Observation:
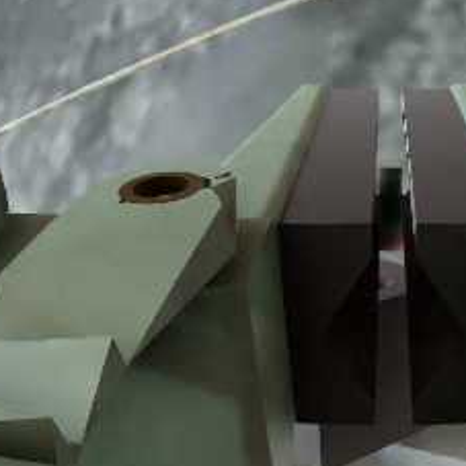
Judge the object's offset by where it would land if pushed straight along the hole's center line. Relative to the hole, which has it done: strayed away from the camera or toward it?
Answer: toward
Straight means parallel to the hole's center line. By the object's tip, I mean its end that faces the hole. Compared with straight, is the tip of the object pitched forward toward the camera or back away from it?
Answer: The tip is pitched forward toward the camera.
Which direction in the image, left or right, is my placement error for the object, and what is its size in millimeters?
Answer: Right, 3.0 mm
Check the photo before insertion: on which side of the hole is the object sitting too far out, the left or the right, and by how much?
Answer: The right, 3.0 mm
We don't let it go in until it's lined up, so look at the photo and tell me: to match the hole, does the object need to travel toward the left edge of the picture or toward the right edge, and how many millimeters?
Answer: Toward the left edge, 3.0 mm
